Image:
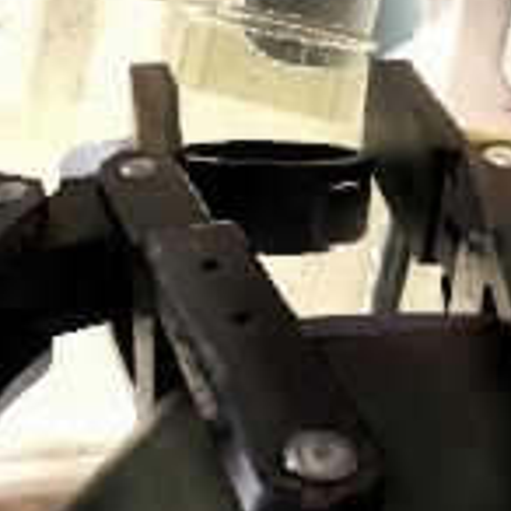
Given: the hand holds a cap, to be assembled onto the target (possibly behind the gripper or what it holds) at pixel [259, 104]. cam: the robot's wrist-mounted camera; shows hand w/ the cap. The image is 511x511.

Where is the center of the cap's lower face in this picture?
x=266, y=150

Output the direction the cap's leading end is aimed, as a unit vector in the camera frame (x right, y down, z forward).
[0.01, -1.00, -0.01]

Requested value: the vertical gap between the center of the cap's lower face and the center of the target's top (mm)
8.1 mm

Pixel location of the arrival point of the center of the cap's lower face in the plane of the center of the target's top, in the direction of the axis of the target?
x=276, y=109

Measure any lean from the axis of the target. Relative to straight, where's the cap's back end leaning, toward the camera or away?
It's leaning away from the camera.

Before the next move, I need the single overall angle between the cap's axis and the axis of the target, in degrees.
13 degrees
